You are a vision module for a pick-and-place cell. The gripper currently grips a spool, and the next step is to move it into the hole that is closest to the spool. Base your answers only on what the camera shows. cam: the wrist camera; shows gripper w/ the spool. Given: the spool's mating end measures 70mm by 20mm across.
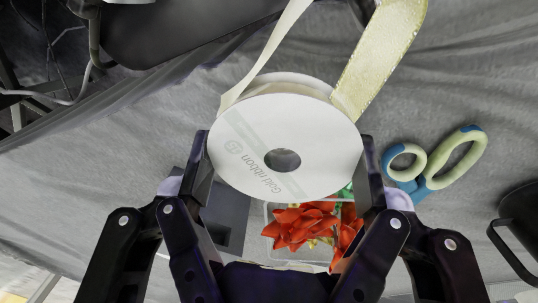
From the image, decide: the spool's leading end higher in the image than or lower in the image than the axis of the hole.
lower
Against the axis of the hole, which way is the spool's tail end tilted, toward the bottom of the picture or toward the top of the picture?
down
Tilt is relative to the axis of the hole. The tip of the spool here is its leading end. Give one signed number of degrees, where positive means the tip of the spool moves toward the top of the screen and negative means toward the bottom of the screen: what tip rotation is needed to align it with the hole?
-4
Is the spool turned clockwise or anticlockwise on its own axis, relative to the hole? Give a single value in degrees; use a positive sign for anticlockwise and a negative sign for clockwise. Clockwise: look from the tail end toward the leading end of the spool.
0
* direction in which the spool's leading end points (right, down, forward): [-0.29, 0.67, 0.69]
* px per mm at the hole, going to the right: 1.0
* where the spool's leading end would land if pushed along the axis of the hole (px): (216, 245)
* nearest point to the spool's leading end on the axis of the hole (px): (234, 163)
